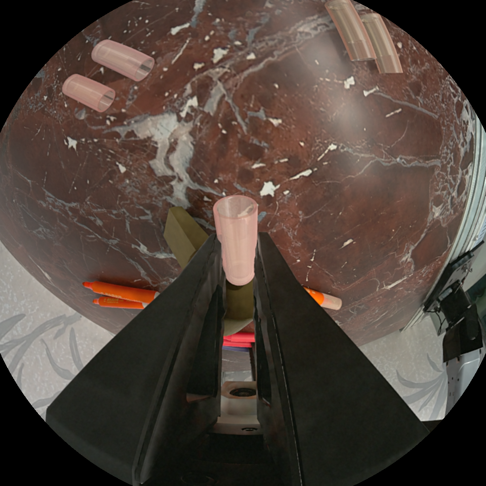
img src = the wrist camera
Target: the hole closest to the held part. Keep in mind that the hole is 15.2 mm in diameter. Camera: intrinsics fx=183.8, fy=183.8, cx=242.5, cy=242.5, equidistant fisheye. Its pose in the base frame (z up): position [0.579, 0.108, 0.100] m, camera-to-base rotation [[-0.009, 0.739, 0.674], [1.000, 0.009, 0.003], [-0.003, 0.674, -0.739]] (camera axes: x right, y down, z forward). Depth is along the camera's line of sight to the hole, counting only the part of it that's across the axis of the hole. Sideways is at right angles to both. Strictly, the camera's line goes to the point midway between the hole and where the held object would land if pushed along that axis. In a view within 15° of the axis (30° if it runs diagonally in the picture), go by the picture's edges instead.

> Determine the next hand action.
Swing the held part's tail end 22 degrees right and 15 degrees away from the camera, pivoting on its leading end. Shift the held part 1.8 mm left and 3.0 mm away from the camera. Then slide it straight in.
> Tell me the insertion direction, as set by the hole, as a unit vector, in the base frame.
[0.91, -0.41, 0.00]
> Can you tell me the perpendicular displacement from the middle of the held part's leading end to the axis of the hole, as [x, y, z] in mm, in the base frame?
[-0.1, -0.3, -3.5]
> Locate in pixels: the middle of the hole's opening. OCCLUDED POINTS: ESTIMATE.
[231, 277]
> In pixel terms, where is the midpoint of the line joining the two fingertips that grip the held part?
[239, 244]
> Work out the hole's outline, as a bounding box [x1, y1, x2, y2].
[217, 265, 245, 290]
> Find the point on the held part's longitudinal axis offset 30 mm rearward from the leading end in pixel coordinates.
[236, 220]
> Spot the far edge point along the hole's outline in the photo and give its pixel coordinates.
[238, 268]
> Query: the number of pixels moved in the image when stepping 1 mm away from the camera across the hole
1.5
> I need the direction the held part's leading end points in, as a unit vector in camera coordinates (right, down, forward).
[0.03, 0.70, 0.71]
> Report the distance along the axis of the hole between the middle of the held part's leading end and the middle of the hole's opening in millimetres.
9.5 mm
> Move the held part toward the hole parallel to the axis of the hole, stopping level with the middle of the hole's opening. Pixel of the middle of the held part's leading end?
[231, 283]
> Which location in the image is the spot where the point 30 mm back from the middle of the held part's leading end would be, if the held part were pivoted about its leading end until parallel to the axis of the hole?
[274, 224]
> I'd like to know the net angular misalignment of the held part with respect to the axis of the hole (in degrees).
27 degrees
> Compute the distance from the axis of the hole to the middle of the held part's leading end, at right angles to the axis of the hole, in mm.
3.5 mm
